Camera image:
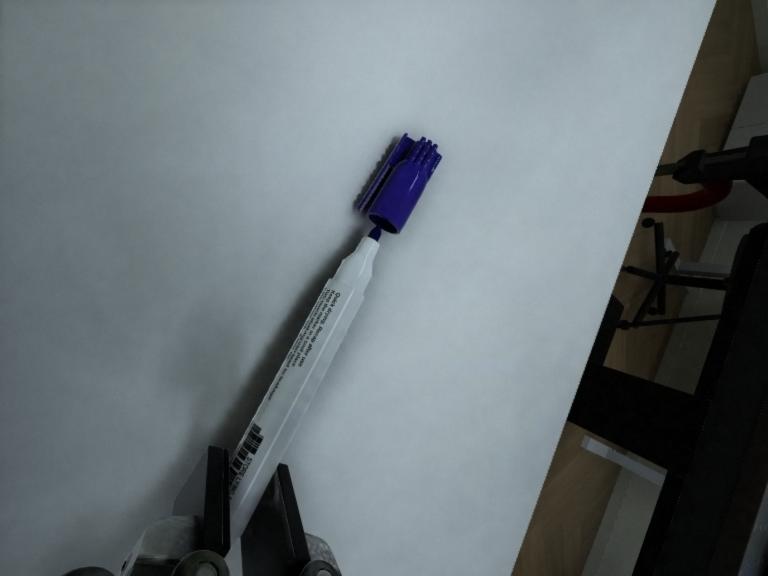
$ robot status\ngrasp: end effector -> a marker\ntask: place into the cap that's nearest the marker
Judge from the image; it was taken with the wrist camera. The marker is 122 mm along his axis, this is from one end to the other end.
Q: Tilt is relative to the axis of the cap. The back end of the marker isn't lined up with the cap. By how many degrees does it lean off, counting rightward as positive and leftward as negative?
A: +2°

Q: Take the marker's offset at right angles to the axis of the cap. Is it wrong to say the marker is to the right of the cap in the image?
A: Yes

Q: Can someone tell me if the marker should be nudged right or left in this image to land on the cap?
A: It should be nudged right.

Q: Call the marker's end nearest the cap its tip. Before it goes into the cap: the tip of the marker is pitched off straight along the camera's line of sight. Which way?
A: Away from the lens

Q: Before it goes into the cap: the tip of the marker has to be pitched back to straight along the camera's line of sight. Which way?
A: Toward the lens

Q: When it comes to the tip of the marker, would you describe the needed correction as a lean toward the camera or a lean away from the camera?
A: Toward

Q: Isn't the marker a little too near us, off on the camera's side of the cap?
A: Yes

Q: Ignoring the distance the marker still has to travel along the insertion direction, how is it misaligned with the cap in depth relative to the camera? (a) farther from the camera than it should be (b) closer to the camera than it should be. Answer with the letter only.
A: b

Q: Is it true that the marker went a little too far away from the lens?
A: No
